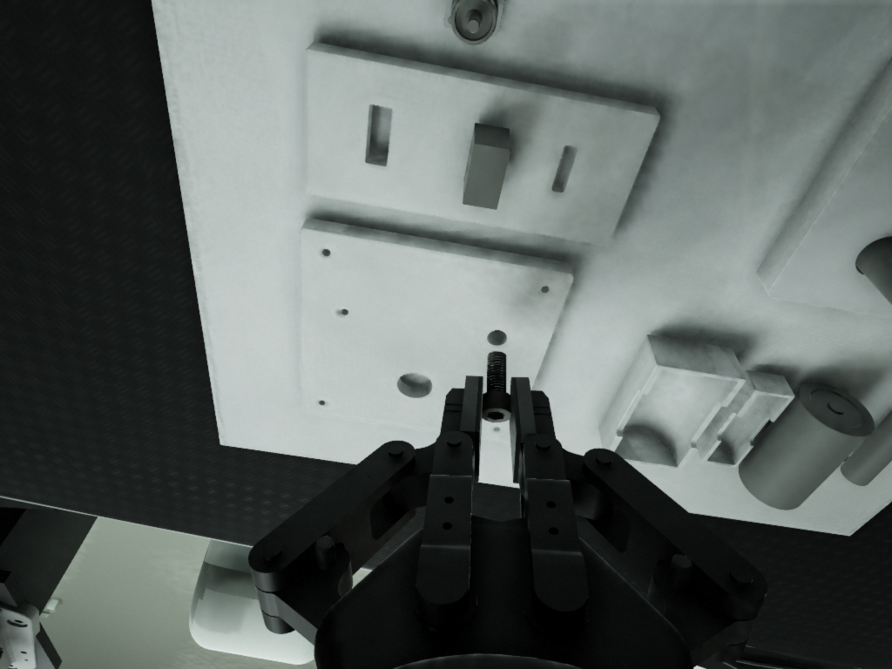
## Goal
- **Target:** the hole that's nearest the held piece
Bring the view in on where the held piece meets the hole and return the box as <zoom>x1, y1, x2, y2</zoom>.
<zoom>420, 290, 560, 430</zoom>
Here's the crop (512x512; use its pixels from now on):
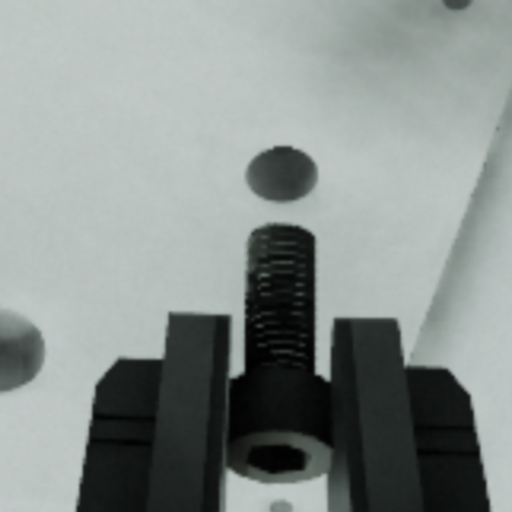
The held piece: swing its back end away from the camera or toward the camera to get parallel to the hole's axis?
Toward
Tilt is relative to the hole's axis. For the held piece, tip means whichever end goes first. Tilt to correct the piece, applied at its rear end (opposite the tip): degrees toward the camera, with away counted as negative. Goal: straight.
14°
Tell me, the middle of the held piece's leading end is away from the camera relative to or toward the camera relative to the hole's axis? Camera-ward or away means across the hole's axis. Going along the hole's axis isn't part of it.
Toward
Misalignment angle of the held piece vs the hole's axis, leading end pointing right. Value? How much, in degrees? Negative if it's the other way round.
1
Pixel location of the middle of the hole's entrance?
(282, 175)
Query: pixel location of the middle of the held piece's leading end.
(281, 239)
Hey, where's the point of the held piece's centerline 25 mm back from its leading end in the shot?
(279, 435)
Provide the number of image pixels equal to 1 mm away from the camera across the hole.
6.3
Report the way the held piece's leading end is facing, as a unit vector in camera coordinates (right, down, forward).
[0.06, -0.82, 0.57]
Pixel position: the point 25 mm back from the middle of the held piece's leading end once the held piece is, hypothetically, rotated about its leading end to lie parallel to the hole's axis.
(284, 401)
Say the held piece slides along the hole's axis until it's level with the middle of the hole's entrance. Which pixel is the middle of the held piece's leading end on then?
(279, 144)
